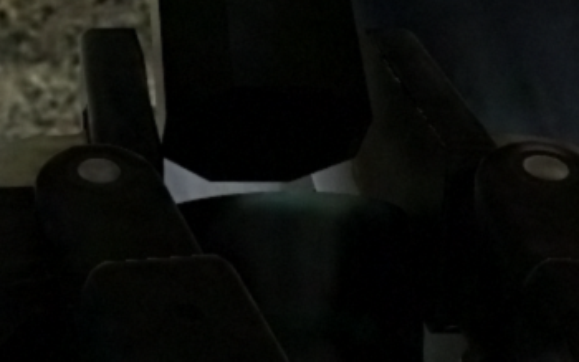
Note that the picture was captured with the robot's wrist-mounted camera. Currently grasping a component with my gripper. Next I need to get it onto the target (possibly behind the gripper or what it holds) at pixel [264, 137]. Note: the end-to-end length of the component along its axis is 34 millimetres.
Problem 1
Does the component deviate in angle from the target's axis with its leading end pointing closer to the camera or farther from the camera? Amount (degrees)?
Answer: 11° closer
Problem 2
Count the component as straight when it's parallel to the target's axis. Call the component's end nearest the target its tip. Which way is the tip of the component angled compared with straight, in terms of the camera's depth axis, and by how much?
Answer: Toward the camera, 11°
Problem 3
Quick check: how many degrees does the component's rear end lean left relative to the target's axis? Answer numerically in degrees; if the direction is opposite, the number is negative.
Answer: 2
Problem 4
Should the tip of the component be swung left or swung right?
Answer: It should be swung left.
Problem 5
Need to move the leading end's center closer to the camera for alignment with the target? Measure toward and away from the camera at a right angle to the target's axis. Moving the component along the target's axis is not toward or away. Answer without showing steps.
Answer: yes
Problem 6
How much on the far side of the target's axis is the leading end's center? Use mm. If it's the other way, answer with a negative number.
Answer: 4.6
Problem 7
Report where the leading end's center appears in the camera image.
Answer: (271, 223)
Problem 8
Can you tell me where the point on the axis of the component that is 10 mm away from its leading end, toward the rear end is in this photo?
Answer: (279, 313)
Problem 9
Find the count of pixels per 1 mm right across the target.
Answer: 8.5
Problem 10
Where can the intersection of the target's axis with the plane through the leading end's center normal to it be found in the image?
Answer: (272, 206)
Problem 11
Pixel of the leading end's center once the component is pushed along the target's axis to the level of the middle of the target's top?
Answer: (263, 155)
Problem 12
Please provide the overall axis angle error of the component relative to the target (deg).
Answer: 11
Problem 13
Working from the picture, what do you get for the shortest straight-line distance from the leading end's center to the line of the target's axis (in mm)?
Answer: 4.6
